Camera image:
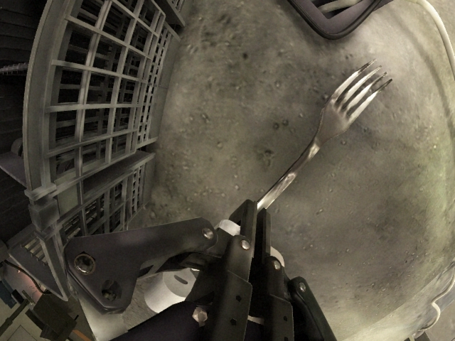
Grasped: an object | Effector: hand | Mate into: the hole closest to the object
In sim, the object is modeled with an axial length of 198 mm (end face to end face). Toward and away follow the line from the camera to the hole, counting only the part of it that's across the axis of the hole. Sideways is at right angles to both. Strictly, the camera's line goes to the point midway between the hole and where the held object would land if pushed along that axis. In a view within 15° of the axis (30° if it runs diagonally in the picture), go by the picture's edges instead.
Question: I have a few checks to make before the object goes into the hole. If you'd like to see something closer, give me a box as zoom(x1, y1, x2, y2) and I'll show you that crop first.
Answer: zoom(130, 230, 230, 330)
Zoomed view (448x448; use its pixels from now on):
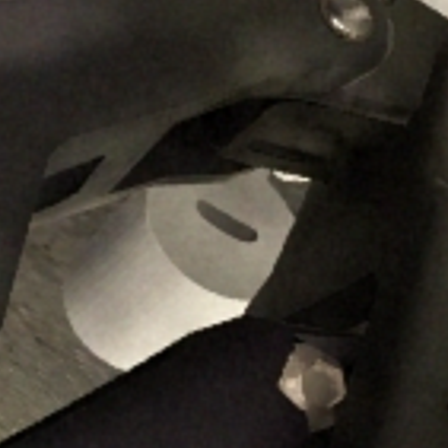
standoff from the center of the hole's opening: 17.2 mm

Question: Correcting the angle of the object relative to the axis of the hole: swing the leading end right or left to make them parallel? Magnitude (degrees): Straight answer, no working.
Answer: right, 1°
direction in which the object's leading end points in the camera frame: [-0.62, 0.74, 0.28]
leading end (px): (279, 174)
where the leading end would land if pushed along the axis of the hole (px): (235, 215)
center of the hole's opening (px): (226, 223)

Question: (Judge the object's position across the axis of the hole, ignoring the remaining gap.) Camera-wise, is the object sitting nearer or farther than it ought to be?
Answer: farther

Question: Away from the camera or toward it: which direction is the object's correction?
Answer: Toward the camera.
